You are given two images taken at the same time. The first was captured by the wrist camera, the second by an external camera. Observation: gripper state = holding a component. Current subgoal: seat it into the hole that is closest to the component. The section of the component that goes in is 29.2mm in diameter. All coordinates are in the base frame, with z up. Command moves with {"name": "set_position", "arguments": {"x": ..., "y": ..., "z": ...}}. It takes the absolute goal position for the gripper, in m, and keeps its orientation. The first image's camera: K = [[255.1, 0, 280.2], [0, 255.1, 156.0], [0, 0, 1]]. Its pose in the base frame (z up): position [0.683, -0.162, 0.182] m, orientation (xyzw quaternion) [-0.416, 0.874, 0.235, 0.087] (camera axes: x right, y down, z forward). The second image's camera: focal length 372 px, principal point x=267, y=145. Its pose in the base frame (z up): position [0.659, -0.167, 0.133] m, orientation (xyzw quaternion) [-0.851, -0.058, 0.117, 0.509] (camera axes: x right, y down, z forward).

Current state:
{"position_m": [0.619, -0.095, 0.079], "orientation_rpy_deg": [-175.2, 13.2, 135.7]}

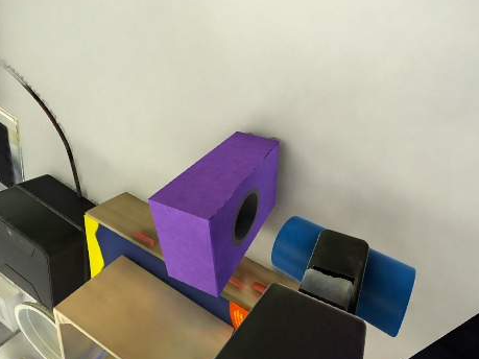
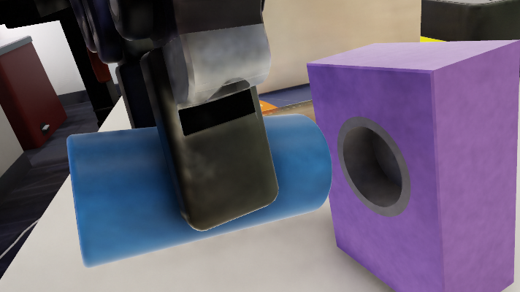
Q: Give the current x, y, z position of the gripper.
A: [0.619, -0.095, 0.079]
